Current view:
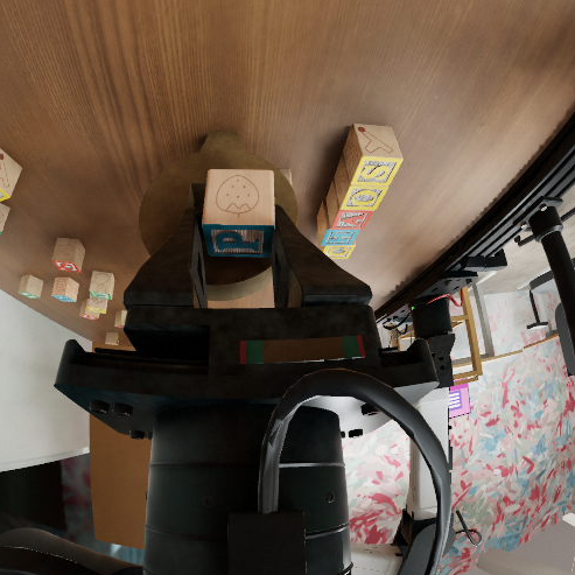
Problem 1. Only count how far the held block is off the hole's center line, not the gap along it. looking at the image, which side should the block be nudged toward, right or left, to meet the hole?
left
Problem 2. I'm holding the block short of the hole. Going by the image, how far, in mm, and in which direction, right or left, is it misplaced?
11.0 mm, right
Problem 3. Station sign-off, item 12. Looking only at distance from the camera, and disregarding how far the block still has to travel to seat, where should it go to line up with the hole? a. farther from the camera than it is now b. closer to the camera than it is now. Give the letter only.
a
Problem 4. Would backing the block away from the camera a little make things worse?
No
